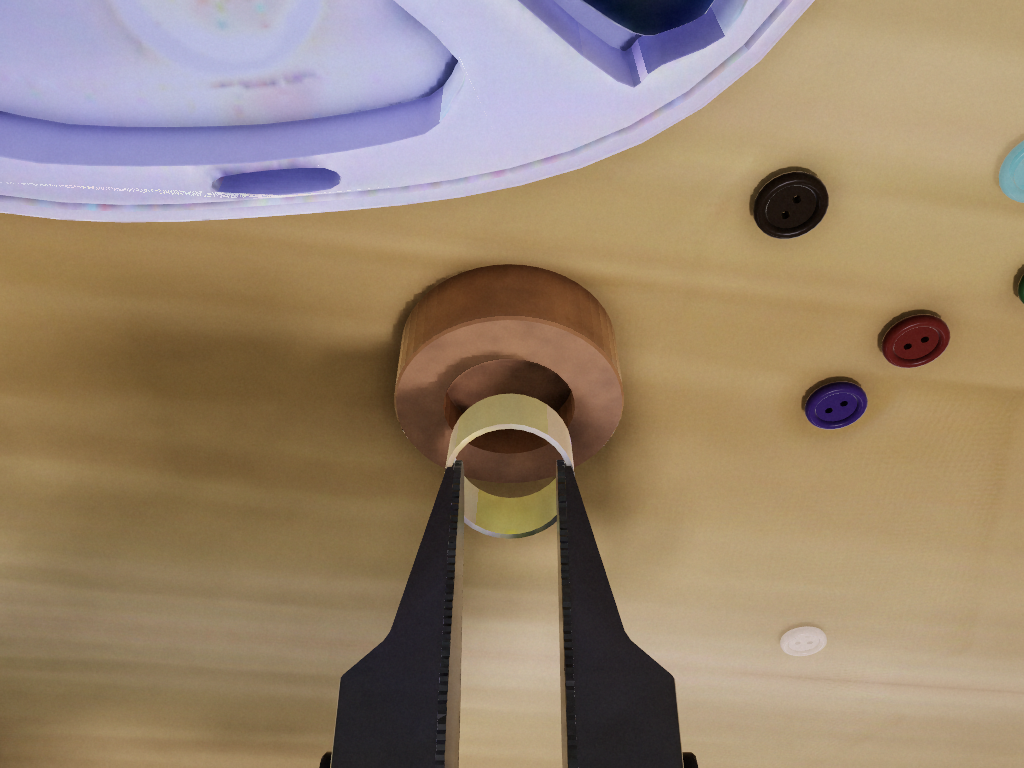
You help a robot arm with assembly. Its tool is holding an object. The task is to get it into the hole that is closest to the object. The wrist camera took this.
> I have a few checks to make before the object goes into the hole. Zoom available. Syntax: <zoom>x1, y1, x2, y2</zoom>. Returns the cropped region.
<zoom>380, 250, 650, 520</zoom>
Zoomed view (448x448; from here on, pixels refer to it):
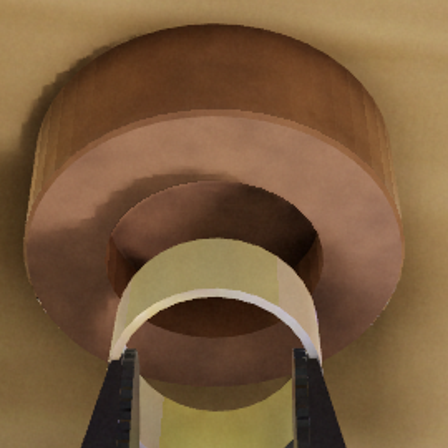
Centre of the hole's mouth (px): (214, 263)
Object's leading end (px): (216, 330)
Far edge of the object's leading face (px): (216, 418)
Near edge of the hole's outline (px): (213, 180)
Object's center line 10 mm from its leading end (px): (214, 381)
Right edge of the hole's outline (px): (323, 262)
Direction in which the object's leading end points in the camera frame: [0.01, -0.39, 0.92]
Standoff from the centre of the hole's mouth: 10 mm
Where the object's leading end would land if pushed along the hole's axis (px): (216, 260)
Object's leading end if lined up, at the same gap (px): (214, 334)
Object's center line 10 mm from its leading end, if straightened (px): (217, 410)

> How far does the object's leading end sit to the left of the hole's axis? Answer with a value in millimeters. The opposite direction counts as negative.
0

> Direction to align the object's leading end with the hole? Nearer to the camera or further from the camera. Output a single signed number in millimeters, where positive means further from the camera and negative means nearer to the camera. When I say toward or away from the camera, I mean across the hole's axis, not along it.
0

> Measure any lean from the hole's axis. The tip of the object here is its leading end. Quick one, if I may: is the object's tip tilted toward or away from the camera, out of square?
Away

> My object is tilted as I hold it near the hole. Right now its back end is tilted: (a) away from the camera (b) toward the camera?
b

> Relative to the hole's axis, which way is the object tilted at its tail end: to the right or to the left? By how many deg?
1 degree left
